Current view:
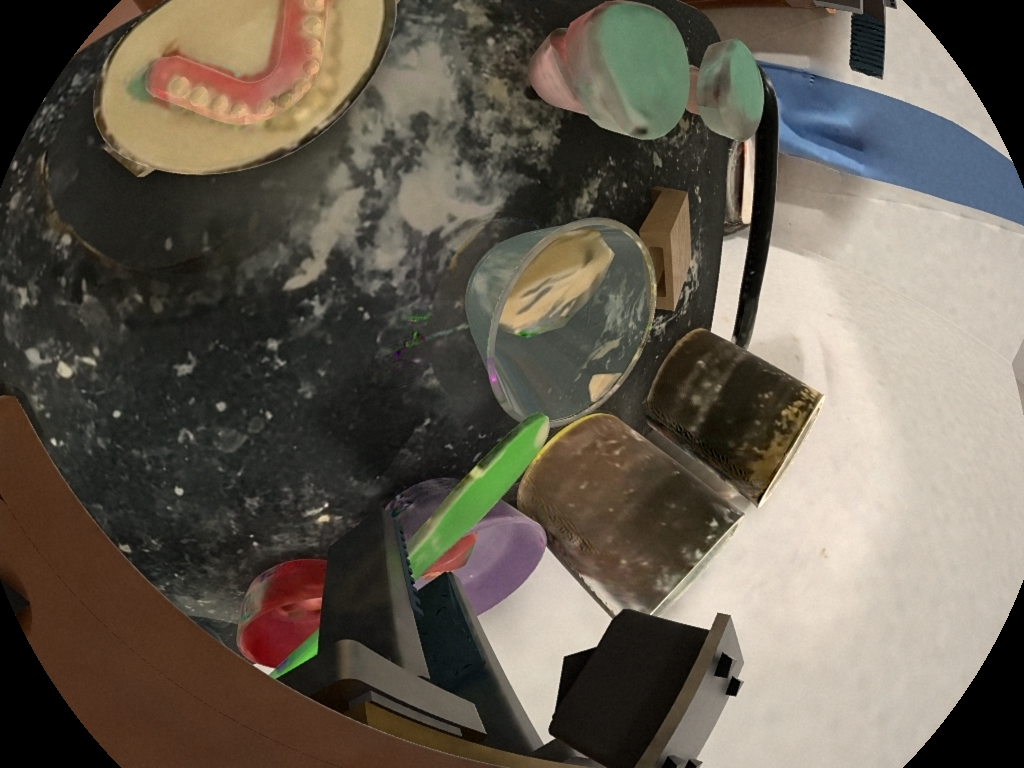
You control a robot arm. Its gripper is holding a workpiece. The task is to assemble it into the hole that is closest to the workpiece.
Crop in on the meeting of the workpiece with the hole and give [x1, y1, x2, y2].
[270, 110, 880, 720]
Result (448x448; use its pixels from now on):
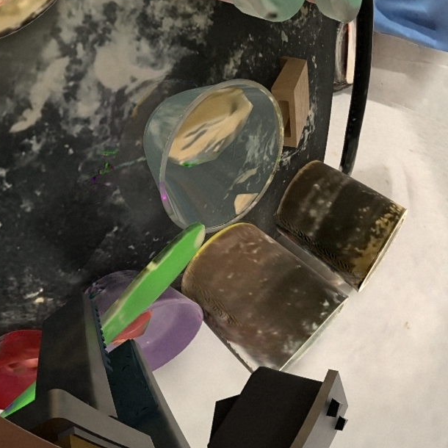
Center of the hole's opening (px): [284, 119]
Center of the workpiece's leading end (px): [203, 229]
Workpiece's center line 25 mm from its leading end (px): [171, 264]
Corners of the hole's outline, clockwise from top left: [278, 100], [288, 100], [290, 137], [281, 136]
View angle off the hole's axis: 35.4°
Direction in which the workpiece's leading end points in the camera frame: [0.65, -0.62, 0.44]
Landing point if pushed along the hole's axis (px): [270, 109]
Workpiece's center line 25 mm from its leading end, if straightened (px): [179, 270]
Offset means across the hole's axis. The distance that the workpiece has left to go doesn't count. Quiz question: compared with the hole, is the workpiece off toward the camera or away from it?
Toward it
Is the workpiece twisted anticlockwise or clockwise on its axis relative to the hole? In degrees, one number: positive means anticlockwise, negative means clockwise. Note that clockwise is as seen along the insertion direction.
-11.6
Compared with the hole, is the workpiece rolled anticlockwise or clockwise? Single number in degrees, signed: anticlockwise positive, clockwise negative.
-11.6
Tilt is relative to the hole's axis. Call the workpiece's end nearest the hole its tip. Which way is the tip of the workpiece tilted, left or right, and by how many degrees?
Right, 10.7 degrees
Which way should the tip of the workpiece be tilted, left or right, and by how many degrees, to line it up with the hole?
Left, 10.7 degrees
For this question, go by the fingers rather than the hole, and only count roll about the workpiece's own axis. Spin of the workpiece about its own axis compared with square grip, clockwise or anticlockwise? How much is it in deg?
Clockwise, 35.6°
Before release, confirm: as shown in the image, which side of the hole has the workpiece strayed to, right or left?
Left
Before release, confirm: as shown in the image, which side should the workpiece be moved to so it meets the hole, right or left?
Right
